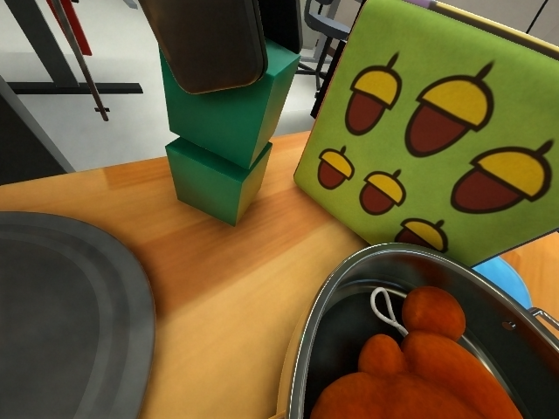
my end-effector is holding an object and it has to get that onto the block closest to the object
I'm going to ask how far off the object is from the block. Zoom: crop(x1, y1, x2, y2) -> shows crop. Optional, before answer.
crop(100, 10, 310, 220)
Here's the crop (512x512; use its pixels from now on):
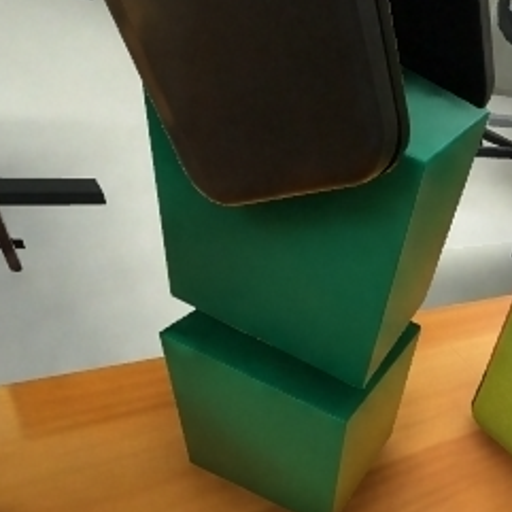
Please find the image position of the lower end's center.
(315, 298)
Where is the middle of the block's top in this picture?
(306, 327)
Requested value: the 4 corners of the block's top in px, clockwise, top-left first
(154, 331), (276, 255), (423, 325), (346, 423)
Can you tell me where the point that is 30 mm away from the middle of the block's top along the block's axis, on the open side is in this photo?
(319, 91)
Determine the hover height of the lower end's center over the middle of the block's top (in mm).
2.7 mm
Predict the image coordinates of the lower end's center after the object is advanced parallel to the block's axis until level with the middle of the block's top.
(314, 313)
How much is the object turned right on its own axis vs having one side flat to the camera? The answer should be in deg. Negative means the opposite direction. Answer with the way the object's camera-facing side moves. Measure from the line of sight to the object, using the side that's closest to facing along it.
-22
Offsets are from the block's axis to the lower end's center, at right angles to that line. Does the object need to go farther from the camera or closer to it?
Closer to the camera, by 4.2 mm.
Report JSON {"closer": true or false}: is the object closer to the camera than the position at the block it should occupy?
{"closer": false}
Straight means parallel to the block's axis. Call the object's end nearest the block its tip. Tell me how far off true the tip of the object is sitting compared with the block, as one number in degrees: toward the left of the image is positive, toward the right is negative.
4°
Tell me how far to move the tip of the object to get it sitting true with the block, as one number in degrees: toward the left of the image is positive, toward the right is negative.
-4°
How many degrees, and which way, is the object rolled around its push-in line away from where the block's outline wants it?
3° counterclockwise.
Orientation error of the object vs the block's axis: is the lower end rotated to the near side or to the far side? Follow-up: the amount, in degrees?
Far side, 1°
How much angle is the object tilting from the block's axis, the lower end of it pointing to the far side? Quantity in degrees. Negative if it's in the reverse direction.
1
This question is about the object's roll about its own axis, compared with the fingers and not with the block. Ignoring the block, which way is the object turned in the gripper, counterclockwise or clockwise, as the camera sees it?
It's turned counterclockwise in the gripper.
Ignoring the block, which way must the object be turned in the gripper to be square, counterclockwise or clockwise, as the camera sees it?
It must be turned clockwise in the gripper.
